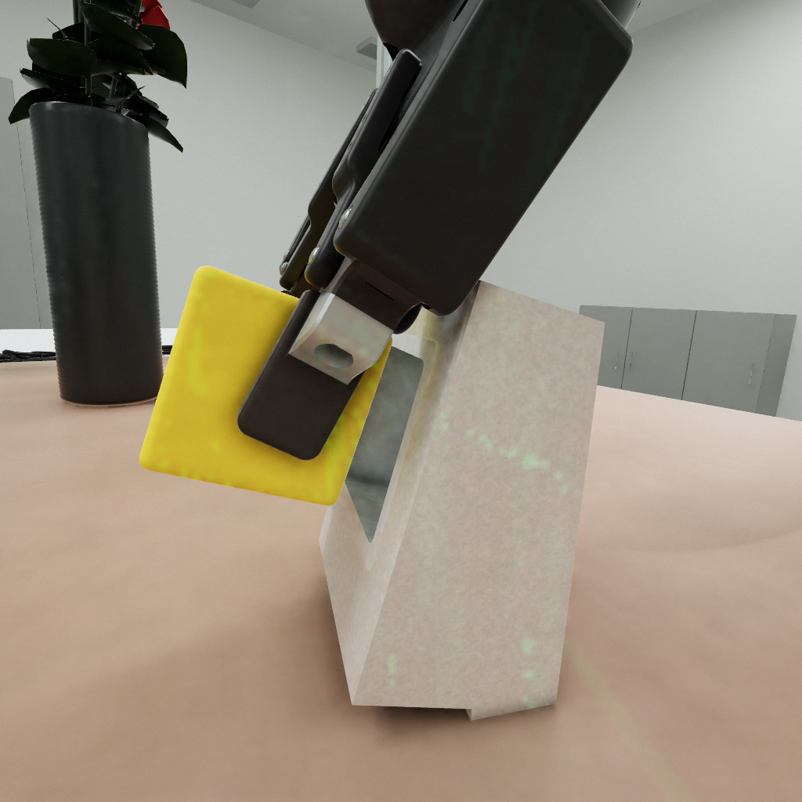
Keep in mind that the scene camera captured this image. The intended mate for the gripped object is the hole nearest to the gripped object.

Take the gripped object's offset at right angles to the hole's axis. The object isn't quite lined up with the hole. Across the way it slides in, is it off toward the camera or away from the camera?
away

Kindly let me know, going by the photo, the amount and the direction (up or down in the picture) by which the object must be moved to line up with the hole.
Down, 6 mm

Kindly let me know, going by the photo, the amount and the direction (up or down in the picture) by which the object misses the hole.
Up, 6 mm

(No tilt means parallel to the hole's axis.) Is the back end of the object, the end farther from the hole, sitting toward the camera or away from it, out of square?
Toward the camera

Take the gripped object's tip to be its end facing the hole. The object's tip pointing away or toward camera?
away

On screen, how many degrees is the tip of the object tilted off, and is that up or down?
3°, down
